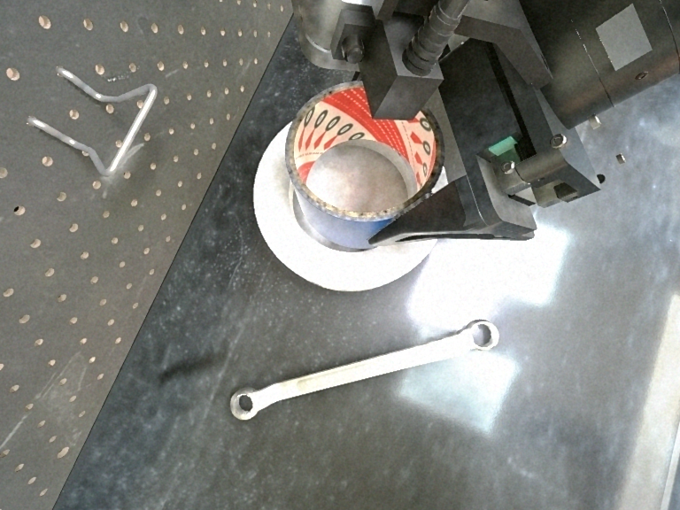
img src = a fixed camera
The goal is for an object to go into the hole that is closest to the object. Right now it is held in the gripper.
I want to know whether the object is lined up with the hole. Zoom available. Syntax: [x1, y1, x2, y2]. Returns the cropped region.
[180, 70, 470, 360]
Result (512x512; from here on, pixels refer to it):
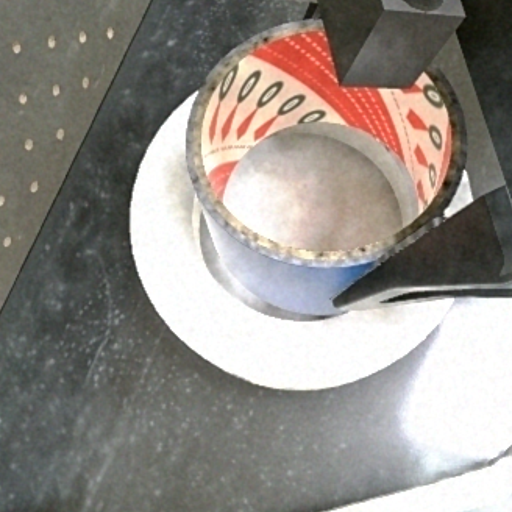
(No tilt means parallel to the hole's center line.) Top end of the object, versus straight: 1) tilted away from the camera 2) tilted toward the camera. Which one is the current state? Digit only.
1
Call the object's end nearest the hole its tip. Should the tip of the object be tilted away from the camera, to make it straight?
Yes
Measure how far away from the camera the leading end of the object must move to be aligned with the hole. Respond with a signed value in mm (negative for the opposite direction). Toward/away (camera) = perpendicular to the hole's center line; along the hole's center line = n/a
-0.9
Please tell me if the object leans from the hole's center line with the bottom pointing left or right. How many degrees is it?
2 deg right
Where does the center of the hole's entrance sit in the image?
[301, 213]
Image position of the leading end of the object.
[319, 208]
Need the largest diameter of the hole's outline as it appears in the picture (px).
219
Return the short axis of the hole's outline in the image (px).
208
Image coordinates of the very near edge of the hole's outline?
[289, 321]
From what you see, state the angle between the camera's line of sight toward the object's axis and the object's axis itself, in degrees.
26
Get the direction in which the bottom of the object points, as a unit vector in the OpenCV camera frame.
[0.03, 0.26, 0.97]
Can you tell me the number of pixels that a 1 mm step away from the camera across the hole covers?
2.5
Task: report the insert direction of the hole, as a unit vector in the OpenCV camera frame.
[0.01, 0.16, 0.99]
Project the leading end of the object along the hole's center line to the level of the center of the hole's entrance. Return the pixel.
[319, 213]
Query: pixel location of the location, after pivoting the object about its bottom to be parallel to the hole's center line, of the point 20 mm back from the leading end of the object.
[323, 187]
